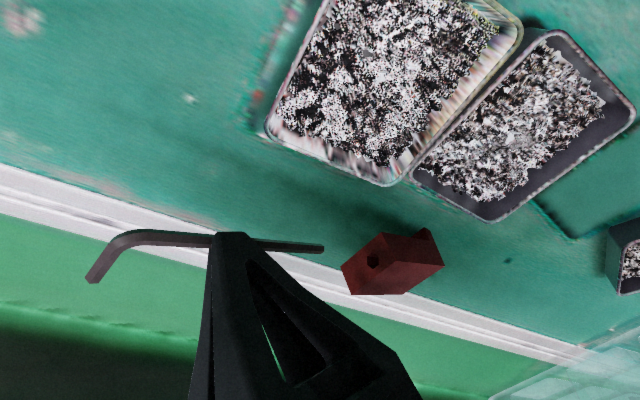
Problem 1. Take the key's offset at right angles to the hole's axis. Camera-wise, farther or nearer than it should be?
Farther
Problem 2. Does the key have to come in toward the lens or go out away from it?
in
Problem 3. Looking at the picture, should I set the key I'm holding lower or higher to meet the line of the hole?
lower
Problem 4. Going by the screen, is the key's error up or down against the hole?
The error is up on the screen.
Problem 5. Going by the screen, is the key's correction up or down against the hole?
The correction is down on the screen.
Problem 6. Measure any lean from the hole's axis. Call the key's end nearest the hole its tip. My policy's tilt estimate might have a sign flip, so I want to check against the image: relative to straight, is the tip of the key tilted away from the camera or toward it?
The tip is tilted away from the camera.
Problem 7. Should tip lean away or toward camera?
toward
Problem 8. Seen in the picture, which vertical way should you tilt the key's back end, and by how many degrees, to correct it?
Up, 2°
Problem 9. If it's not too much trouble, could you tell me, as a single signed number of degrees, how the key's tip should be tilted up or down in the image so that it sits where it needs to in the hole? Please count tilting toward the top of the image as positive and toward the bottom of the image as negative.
-2°
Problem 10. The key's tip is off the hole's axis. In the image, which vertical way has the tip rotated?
Up
